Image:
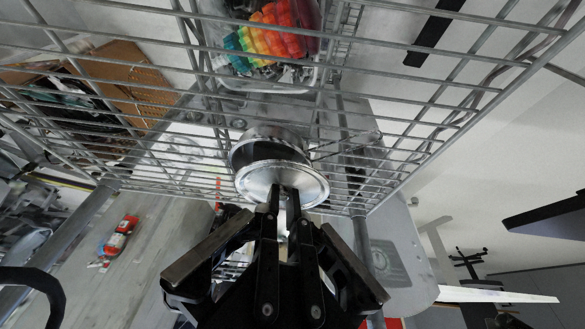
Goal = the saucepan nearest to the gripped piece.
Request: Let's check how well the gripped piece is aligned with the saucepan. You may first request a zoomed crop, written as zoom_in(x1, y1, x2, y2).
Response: zoom_in(160, 50, 370, 260)
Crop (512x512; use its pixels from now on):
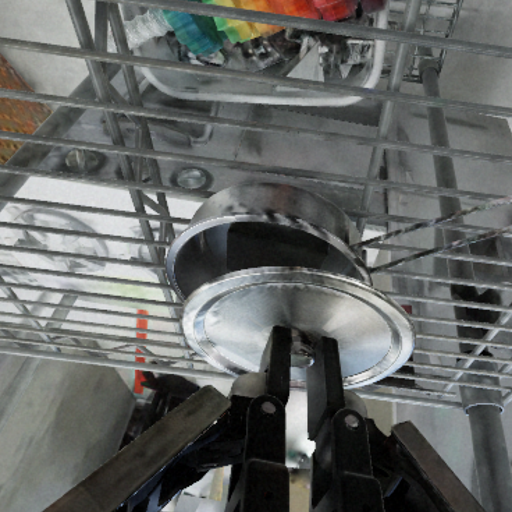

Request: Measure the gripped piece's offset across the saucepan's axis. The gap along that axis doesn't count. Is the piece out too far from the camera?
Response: No

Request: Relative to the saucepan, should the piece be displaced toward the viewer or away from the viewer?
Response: Away from the viewer

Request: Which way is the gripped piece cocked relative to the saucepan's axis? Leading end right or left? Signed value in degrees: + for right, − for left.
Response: -1
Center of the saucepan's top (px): (269, 291)
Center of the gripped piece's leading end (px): (298, 339)
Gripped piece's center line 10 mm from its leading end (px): (295, 359)
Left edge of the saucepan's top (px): (165, 274)
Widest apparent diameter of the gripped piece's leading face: 236 px
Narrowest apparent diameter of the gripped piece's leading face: 122 px
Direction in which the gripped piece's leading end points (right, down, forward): [0.06, -0.78, 0.62]
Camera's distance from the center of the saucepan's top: 20.2 cm
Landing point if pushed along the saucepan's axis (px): (304, 289)
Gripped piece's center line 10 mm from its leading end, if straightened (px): (295, 359)
